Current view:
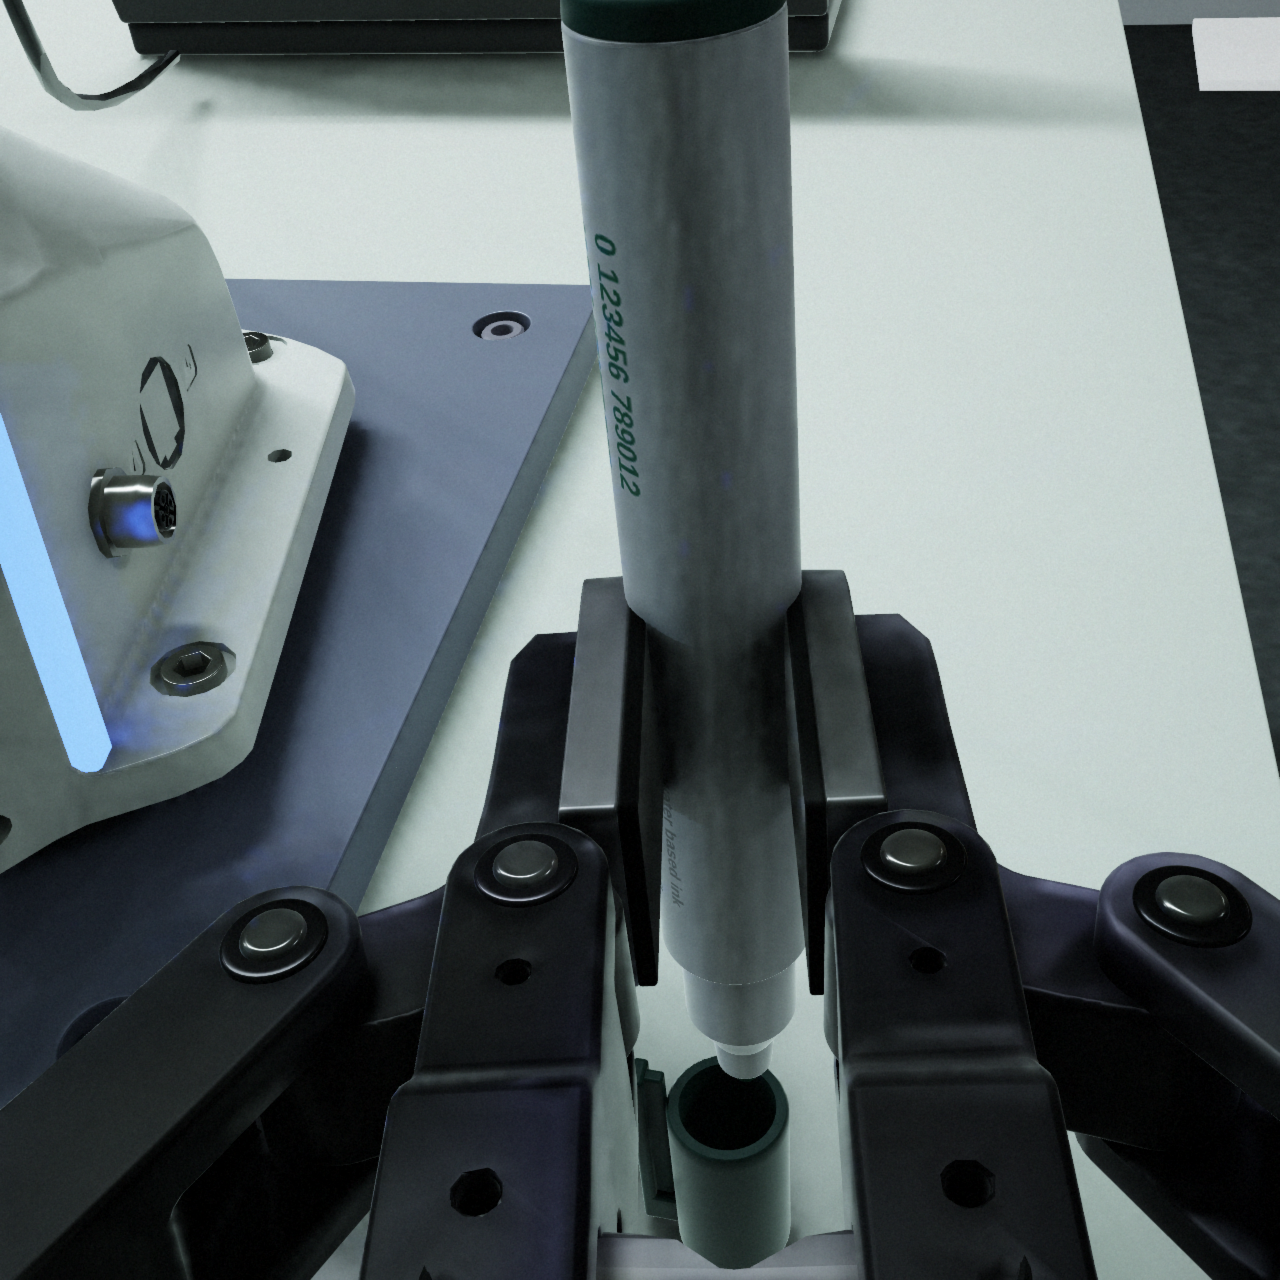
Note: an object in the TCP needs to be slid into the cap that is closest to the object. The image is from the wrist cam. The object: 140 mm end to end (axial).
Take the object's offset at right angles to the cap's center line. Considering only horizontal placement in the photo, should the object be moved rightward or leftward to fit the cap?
It should be moved leftward.
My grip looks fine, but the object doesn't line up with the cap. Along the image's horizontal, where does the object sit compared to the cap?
To the right of it.
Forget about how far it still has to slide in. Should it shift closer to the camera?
No
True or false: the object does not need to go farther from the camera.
False
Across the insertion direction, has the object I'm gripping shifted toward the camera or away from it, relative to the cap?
It has shifted toward the camera.
